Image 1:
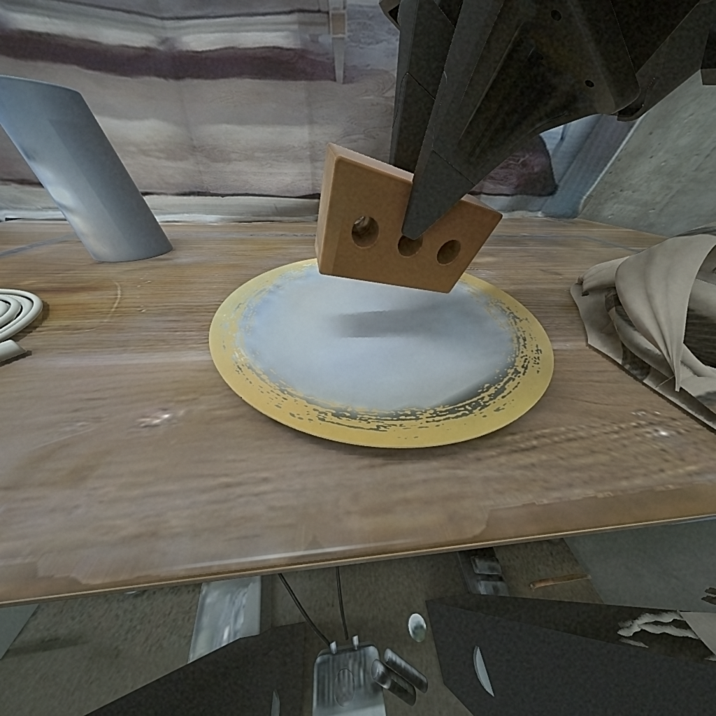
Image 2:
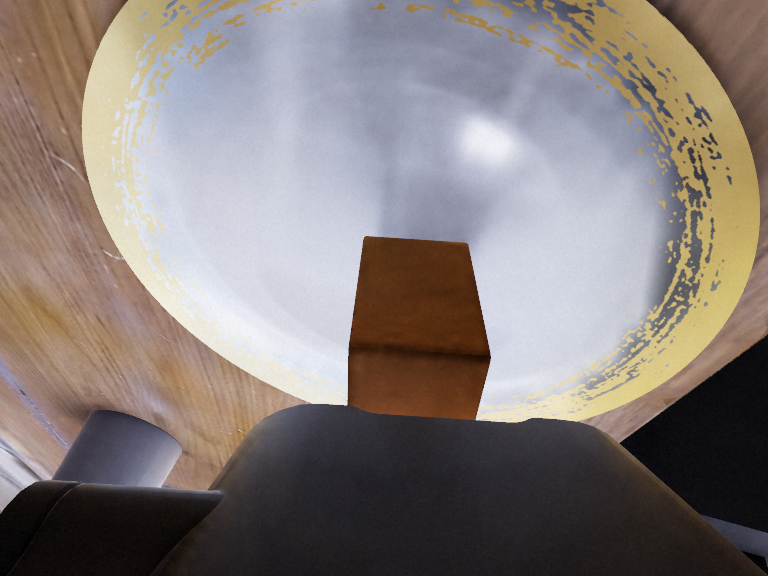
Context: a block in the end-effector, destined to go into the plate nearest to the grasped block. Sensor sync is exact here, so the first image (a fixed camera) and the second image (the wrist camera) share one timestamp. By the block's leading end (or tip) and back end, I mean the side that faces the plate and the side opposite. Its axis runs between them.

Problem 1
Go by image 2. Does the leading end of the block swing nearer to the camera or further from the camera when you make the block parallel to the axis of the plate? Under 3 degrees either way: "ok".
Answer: Nearer
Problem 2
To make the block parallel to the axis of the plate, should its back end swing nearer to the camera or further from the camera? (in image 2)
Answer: Further
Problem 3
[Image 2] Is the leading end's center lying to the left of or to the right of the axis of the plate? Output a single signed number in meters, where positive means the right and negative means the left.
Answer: 0.014
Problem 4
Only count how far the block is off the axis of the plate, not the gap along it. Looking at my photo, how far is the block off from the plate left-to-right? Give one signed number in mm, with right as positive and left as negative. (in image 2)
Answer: +14 mm
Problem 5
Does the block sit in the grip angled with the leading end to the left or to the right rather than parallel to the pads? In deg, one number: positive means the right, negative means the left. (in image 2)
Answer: 0
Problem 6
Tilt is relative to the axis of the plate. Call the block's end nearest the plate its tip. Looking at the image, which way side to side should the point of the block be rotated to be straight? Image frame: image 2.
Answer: Right
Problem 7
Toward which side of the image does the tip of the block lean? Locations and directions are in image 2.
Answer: Left
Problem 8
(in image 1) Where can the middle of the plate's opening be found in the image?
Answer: [376, 301]
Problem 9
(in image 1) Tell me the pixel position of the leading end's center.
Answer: [384, 272]
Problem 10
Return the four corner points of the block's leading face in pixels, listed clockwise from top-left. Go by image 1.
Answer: [314, 248], [430, 270], [448, 294], [318, 274]
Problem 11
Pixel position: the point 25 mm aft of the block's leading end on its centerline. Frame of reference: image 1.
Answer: [399, 236]
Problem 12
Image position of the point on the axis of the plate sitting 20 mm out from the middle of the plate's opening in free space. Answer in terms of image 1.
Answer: [379, 278]
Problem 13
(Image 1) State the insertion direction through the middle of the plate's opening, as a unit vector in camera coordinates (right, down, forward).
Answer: [-0.03, 0.74, 0.68]
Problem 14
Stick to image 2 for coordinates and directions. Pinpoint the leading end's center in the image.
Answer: [403, 349]
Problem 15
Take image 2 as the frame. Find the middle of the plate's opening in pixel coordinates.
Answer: [385, 285]
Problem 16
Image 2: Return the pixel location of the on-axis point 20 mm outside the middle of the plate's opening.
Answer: [375, 321]
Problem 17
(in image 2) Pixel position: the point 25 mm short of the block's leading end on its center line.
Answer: [403, 400]
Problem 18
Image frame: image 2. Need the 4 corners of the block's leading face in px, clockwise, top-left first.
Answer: [363, 233], [468, 240], [433, 434], [356, 429]
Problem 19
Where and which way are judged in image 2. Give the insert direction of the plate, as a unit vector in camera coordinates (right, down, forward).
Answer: [0.22, -0.73, 0.65]
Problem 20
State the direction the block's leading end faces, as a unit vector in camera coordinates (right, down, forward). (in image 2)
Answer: [0.04, -0.59, 0.81]
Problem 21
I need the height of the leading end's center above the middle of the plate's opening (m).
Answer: 0.030 m
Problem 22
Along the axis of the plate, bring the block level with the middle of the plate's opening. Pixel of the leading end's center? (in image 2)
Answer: [417, 292]
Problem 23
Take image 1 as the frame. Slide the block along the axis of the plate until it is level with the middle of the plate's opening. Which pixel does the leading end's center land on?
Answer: [380, 308]
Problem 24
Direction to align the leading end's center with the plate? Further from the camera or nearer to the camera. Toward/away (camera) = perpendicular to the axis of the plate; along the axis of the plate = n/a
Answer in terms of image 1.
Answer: Further
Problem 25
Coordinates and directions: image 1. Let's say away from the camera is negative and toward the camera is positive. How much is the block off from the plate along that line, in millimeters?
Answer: +13 mm
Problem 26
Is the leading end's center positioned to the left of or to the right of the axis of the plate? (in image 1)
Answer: Right
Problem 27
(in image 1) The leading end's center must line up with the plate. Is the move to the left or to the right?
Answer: Left
